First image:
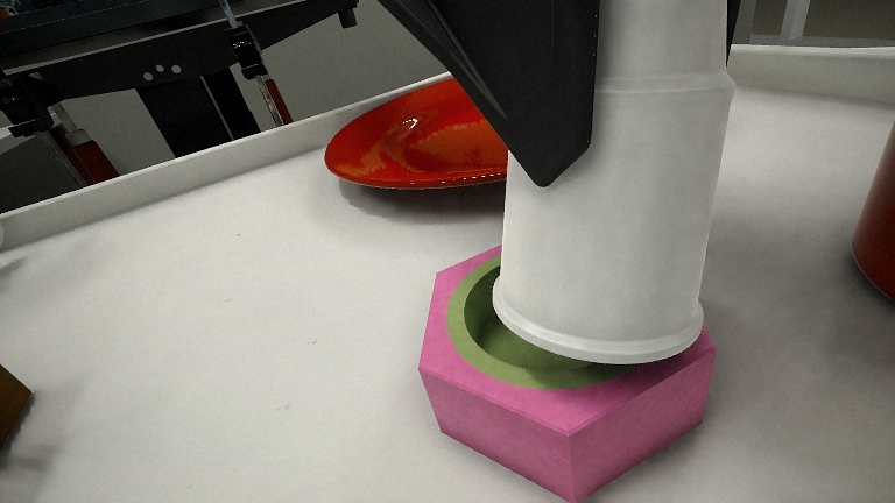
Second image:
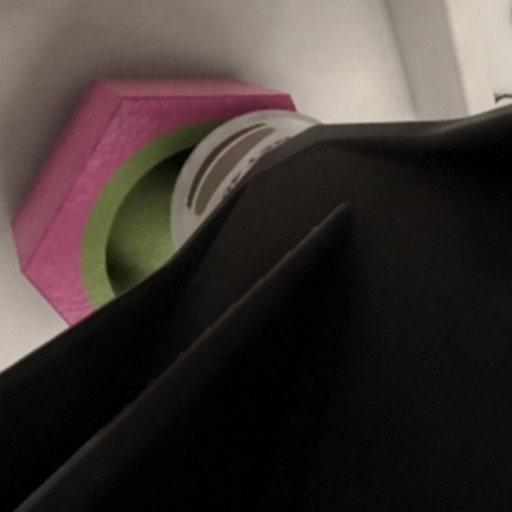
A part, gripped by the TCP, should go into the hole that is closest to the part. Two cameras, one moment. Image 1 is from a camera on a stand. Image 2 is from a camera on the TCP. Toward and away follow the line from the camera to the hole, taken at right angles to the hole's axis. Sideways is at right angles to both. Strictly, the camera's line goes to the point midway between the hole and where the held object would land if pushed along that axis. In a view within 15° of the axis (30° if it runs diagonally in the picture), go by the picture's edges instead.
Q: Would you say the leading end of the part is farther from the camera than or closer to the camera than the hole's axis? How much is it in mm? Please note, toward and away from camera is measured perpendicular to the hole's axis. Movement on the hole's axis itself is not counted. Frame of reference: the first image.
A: 10.5 mm closer
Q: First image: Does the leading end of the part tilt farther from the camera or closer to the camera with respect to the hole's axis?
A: closer
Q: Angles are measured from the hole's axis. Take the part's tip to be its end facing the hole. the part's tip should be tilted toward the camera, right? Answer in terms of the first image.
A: no
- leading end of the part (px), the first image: [590, 302]
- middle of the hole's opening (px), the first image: [548, 302]
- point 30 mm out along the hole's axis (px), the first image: [538, 205]
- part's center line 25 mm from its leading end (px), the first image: [601, 200]
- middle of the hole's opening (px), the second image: [209, 240]
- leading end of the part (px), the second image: [271, 210]
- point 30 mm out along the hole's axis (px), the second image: [273, 304]
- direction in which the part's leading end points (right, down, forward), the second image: [-0.35, -0.12, 0.93]
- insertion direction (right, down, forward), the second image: [-0.52, -0.26, 0.82]
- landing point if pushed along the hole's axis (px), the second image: [254, 198]
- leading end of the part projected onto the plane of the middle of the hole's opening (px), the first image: [591, 329]
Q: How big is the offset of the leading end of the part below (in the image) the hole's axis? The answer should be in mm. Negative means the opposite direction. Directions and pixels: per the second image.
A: -14.3
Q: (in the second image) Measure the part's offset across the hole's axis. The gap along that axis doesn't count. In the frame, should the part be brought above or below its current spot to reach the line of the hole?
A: Below
